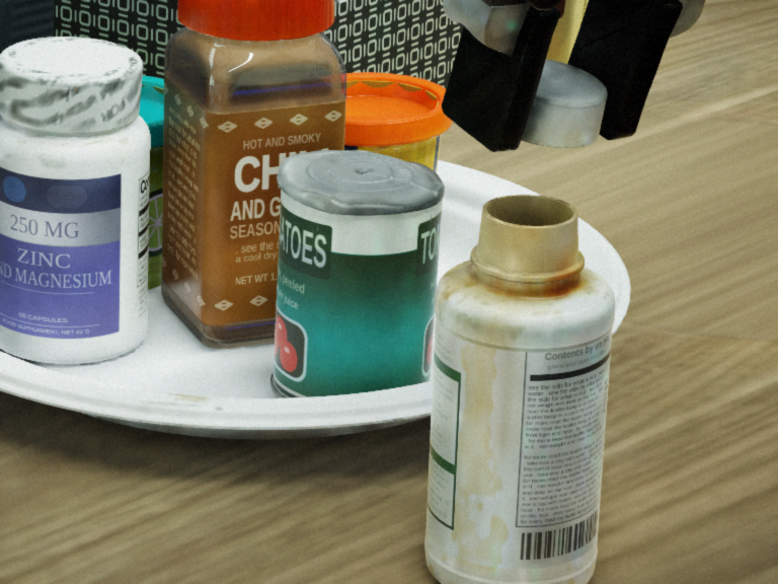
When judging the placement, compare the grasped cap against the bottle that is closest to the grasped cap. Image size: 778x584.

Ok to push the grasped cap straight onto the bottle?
No. Swing the grasped cap's tail end 10° to the left and 4° away from the viewer, pivoting on its bottom. Shift the grasped cap 1 mm to the left and 9 mm toward the viewer. Then guide it straight on.
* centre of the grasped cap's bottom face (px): [539, 124]
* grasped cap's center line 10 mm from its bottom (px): [549, 85]
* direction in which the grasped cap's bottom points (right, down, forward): [-0.20, 0.87, 0.44]
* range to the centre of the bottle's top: 63.8 cm
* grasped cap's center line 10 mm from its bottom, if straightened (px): [542, 83]
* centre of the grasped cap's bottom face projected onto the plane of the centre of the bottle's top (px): [534, 197]
